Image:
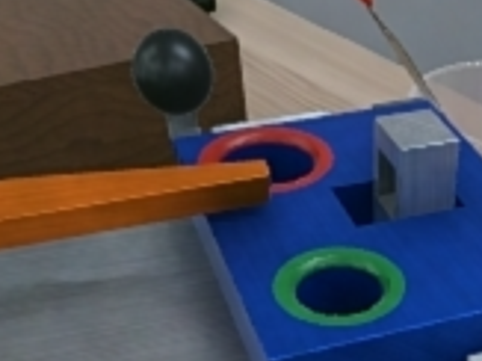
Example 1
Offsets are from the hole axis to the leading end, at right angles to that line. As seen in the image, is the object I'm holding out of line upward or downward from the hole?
upward
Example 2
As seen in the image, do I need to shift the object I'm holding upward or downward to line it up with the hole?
downward
